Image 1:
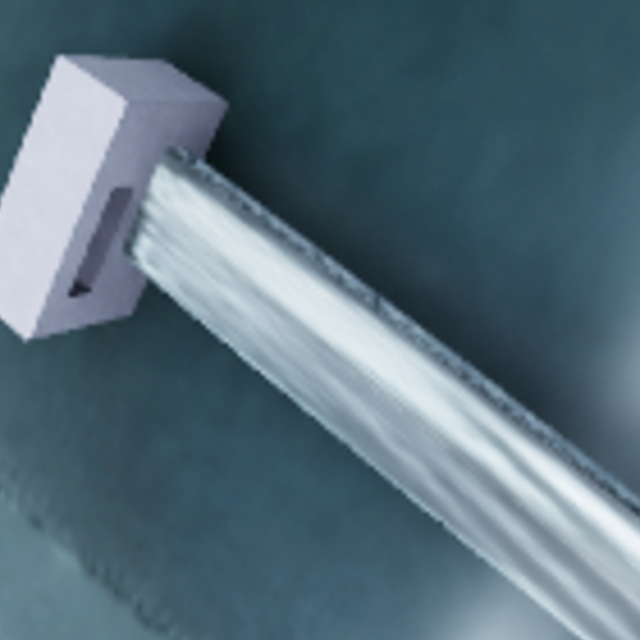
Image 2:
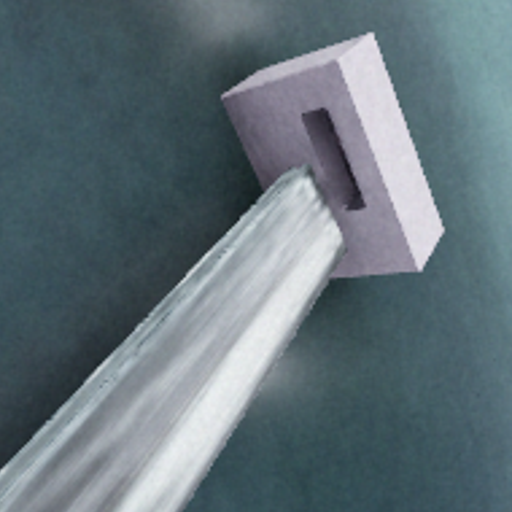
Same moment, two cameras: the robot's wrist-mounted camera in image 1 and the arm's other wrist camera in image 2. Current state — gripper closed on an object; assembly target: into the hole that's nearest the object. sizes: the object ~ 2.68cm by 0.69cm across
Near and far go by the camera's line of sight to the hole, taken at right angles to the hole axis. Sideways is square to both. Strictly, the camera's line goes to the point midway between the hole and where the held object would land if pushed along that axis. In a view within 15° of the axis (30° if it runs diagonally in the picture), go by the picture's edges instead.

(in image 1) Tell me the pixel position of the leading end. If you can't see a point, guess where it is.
(152, 201)
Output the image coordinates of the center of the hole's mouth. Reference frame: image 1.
(100, 242)
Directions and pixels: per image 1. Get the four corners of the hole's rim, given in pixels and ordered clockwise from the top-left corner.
(113, 187), (136, 185), (90, 293), (66, 298)
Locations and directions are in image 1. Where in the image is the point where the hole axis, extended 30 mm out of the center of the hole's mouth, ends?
(199, 319)
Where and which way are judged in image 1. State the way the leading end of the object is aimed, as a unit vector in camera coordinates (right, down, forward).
[-0.74, -0.60, 0.30]
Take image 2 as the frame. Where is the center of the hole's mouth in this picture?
(333, 161)
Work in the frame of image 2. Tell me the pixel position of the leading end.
(318, 210)
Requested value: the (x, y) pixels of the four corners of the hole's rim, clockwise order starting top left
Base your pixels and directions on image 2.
(299, 114), (326, 106), (367, 208), (340, 212)
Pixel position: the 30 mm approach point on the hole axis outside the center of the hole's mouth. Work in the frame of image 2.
(275, 222)
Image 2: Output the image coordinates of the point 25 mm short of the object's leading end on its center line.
(278, 262)
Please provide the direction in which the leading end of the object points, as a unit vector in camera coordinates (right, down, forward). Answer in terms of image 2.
[0.39, -0.48, 0.78]
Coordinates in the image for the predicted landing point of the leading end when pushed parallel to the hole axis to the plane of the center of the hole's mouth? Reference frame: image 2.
(322, 205)
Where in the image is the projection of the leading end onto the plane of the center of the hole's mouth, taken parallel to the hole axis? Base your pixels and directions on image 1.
(144, 194)
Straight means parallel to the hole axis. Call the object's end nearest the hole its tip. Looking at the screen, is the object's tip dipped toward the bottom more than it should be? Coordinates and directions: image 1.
No
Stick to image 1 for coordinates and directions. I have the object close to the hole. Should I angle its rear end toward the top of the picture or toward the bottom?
Top
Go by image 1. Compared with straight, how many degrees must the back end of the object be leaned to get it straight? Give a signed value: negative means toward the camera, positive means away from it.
+4°
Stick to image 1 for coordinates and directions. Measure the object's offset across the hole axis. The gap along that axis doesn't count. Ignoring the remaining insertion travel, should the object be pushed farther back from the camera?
No.
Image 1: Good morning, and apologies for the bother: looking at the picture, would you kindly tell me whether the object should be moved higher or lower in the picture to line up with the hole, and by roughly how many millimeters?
Lower, by 13.8 mm
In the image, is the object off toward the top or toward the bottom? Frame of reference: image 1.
Top
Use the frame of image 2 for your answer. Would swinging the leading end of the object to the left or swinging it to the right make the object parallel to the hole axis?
right
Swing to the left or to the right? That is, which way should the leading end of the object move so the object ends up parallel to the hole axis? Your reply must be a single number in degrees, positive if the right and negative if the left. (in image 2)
+2
